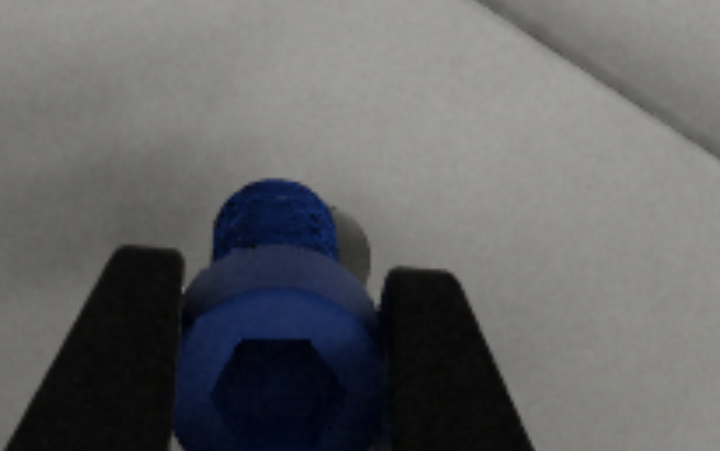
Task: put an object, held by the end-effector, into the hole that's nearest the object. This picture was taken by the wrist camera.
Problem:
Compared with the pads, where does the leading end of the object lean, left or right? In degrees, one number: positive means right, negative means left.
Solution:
1
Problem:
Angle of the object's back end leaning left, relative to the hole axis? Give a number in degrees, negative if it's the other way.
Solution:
15
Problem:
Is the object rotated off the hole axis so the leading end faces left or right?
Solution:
Right
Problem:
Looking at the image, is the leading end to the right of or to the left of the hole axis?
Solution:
Left
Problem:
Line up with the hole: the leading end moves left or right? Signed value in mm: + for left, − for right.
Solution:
-5.4
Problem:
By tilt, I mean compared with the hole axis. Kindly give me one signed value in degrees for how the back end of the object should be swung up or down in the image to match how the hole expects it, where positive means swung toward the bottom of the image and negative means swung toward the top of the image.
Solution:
-2°
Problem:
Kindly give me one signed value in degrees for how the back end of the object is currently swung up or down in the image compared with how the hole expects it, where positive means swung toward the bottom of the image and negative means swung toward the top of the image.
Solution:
+2°
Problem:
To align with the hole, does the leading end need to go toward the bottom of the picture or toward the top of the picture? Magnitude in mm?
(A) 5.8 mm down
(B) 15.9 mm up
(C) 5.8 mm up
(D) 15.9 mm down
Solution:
A
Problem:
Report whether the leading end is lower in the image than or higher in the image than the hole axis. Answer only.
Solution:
Higher
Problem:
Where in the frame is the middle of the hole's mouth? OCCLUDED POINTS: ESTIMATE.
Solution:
[310, 266]
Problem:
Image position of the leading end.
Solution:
[274, 234]
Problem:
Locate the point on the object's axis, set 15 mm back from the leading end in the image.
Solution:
[275, 312]
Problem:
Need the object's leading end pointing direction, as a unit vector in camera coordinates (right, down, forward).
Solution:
[-0.07, -0.30, 0.95]
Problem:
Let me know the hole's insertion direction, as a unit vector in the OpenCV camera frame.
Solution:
[-0.33, -0.26, 0.91]
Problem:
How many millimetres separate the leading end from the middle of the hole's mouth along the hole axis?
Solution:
9.9 mm
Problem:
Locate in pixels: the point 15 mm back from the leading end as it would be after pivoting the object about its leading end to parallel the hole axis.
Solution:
[338, 300]
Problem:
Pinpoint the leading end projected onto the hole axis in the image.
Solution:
[350, 307]
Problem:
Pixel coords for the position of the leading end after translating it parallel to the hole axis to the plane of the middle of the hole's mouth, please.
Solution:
[236, 195]
